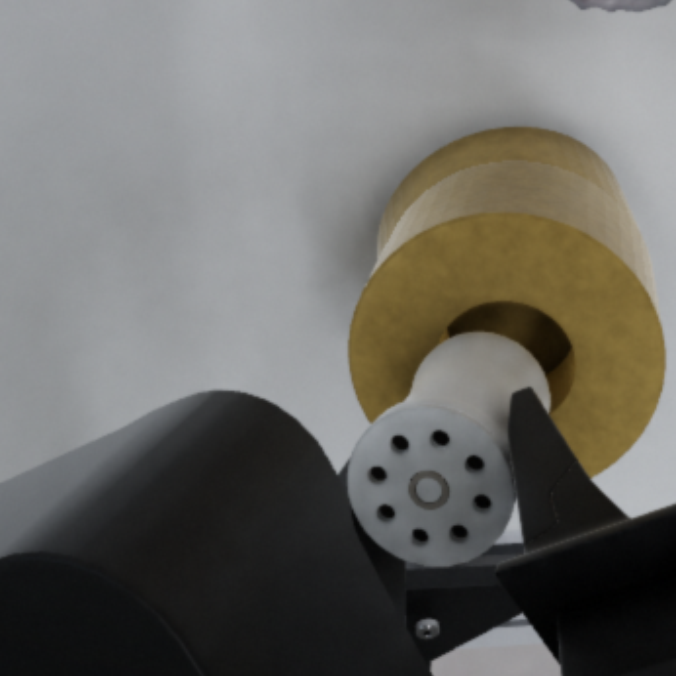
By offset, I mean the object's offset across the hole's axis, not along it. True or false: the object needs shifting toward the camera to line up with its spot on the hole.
True
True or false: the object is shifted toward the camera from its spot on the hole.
False
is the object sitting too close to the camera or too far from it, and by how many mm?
too far from the camera, 6.6 mm
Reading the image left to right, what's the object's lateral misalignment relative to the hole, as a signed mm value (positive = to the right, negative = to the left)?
-3.7 mm
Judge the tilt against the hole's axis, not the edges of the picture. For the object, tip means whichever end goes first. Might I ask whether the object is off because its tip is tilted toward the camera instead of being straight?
No
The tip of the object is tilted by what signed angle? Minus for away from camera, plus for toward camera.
-11°
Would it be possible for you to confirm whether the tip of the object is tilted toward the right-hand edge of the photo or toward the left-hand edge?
It is tilted toward the right-hand edge.
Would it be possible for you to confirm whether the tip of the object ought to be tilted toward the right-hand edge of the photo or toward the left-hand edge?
It ought to be tilted toward the left-hand edge.
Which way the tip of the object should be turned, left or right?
It should be turned to the left.
